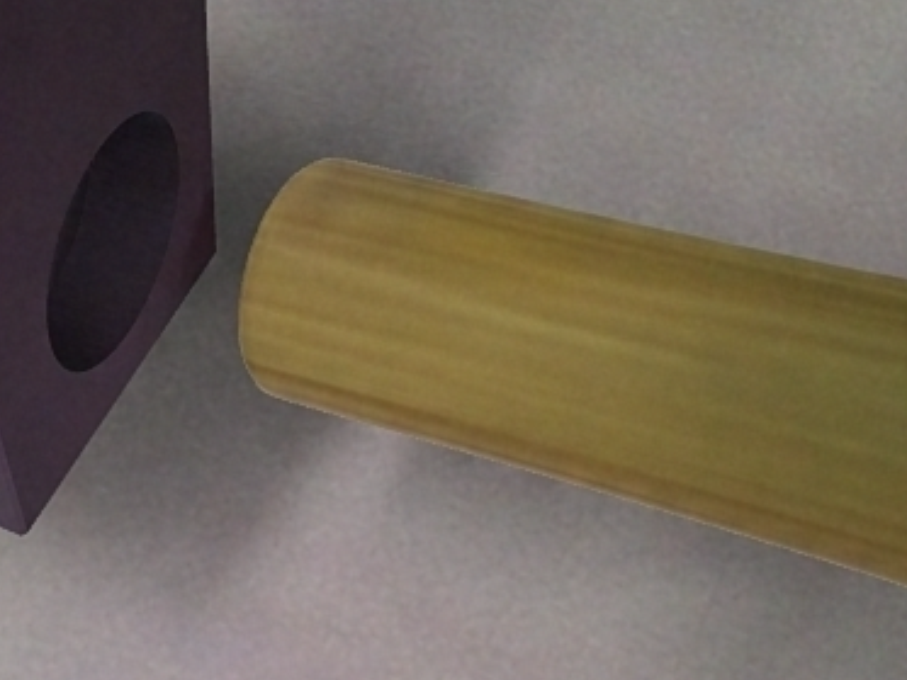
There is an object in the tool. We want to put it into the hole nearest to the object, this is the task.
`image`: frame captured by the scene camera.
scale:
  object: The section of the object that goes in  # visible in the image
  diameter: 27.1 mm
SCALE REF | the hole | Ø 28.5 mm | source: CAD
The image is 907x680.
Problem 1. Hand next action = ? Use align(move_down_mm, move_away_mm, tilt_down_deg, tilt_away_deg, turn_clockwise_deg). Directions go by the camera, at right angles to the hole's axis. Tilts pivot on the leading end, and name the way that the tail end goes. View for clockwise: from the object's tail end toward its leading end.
align(3.1, -14.5, 4, 12, 0)
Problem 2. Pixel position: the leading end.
[296, 277]
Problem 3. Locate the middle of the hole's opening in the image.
[116, 245]
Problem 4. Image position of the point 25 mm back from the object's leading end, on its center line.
[504, 330]
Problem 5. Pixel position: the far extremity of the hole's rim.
[163, 260]
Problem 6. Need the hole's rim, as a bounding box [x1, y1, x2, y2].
[46, 110, 179, 371]
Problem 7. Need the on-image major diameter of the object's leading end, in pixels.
243
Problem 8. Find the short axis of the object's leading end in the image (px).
110
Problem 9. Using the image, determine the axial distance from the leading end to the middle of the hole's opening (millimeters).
15.8
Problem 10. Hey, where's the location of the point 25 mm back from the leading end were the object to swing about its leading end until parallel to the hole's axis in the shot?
[509, 350]
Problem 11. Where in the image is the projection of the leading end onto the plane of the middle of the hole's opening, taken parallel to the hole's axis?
[172, 235]
